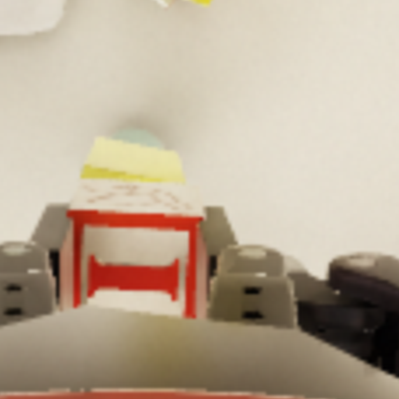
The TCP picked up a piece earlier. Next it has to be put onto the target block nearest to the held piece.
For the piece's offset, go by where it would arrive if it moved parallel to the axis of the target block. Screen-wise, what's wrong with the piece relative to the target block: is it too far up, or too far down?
It's too far up on the screen.
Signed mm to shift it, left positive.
3.3 mm
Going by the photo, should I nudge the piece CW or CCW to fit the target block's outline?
Nudge it 9° CW.
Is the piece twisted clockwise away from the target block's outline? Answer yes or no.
No
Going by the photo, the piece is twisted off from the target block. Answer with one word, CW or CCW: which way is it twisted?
CCW
